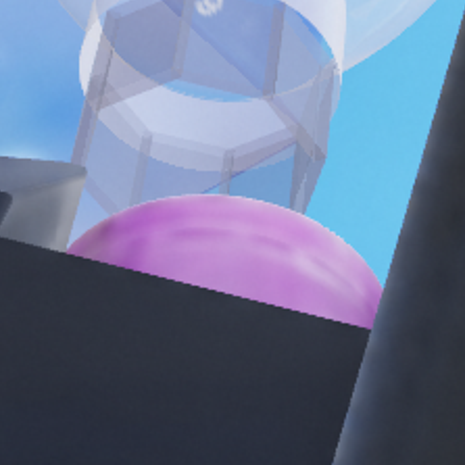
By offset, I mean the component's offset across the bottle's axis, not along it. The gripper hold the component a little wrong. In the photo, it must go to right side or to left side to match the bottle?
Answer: Left side
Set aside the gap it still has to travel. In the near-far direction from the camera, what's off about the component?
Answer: It's too near the camera.
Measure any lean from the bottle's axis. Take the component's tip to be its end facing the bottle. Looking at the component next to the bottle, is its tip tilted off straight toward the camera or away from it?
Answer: Its tip is tilted off away from the camera.
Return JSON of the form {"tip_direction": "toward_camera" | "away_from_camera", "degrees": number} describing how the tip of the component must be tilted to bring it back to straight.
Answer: {"tip_direction": "toward_camera", "degrees": 5}
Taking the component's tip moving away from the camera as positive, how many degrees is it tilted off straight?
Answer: 5°
